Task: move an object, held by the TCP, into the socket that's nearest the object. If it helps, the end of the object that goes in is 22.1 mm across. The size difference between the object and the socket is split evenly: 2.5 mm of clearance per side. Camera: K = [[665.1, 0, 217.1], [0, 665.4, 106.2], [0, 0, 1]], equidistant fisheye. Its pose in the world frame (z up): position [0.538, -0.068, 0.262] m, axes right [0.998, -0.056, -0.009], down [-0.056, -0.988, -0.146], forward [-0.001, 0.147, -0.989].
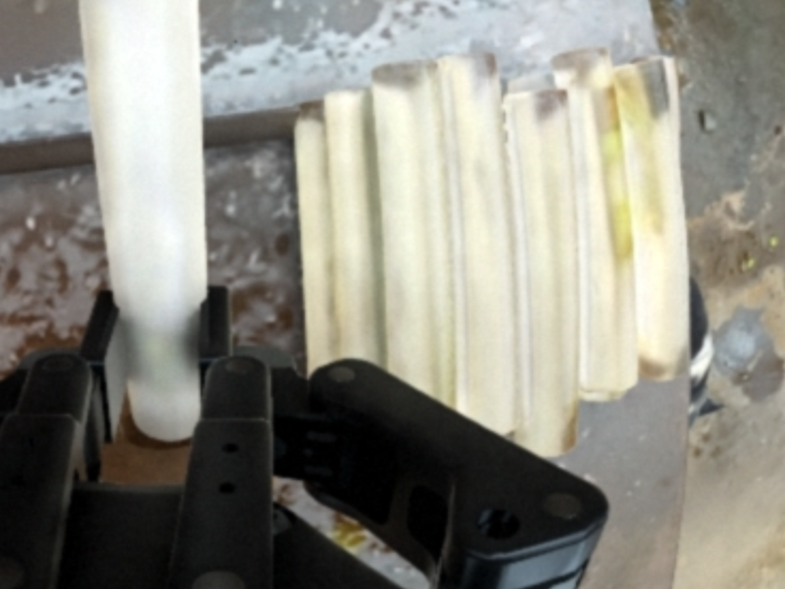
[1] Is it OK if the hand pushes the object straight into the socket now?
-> No. Swing the object's back end 22 degrees further from the camera, pivoting on its leading end. Move the object 1.9 mm to the left and 5.4 mm further from the camera. Then guide it straight in.

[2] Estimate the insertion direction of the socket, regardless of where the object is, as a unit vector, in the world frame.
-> [0.00, -0.98, -0.22]

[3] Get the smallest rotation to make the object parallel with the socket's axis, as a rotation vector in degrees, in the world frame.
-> [-22, 0, 2]

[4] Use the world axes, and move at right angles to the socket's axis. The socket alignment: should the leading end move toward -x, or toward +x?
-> -x
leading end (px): (171, 410)
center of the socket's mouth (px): (166, 424)
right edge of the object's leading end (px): (211, 407)
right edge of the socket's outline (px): (213, 420)
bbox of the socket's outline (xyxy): [120, 402, 212, 449]
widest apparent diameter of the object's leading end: 79 px
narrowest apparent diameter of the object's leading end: 60 px
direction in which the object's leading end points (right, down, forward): [0.02, 0.90, 0.43]
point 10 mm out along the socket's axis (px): (163, 395)
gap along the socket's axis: 7.8 mm
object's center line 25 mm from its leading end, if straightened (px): (164, 331)
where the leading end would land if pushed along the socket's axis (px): (173, 433)
